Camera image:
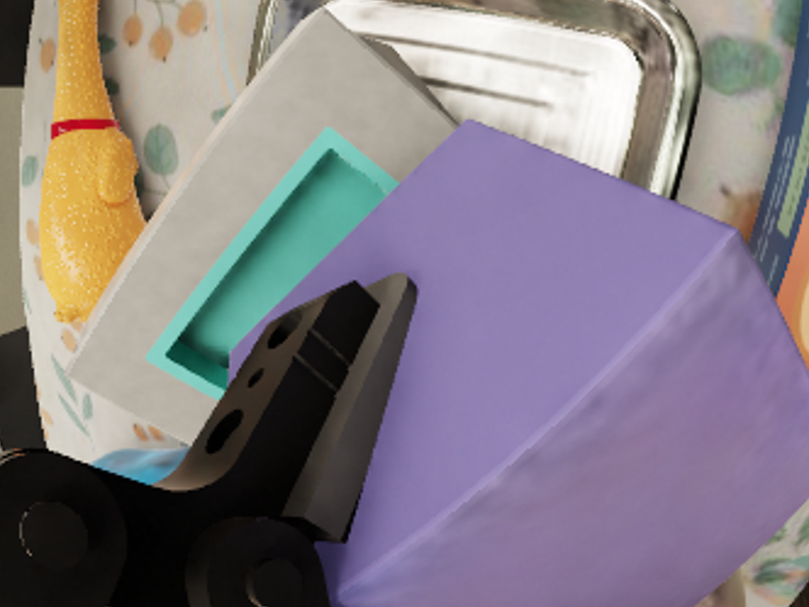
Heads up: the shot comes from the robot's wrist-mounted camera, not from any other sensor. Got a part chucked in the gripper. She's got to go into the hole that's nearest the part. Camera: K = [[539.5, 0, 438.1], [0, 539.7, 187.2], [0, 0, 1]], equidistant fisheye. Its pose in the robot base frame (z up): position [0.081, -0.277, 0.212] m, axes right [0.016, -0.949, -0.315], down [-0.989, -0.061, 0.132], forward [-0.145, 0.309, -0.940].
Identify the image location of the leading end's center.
x=456, y=331
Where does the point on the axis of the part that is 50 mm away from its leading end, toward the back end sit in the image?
x=562, y=485
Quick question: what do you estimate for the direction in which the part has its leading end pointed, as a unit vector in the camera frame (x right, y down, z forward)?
[-0.30, -0.25, 0.92]
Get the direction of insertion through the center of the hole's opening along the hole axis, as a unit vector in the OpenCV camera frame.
[-0.38, -0.20, 0.90]
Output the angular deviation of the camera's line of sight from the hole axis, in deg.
29°
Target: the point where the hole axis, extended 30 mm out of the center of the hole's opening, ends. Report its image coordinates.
x=379, y=382
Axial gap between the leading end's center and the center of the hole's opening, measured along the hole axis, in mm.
31 mm
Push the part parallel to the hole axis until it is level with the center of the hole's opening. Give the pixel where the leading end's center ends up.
x=409, y=282
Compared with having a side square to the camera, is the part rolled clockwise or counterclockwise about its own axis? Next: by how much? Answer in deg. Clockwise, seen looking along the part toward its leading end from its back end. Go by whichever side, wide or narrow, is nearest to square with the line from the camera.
Counterclockwise, 15°
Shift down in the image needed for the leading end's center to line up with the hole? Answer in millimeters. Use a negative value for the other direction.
10
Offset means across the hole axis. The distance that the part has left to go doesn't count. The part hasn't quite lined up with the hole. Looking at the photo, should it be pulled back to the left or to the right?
It should be pulled back to the left.
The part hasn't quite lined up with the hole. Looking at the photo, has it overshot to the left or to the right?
It has overshot to the right.
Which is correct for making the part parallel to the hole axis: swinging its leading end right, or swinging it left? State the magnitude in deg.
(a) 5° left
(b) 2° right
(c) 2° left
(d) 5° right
a
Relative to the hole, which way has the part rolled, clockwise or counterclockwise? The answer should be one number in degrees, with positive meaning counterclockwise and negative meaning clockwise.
-4
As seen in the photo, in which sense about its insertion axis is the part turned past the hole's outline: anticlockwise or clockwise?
clockwise
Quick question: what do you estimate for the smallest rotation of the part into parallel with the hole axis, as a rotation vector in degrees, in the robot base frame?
[5, 2, 2]
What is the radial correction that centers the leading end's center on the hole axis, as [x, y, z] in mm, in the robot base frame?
[-10.7, 13.5, 10.9]
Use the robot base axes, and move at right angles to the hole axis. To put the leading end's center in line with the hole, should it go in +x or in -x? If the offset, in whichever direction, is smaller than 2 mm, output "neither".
-x
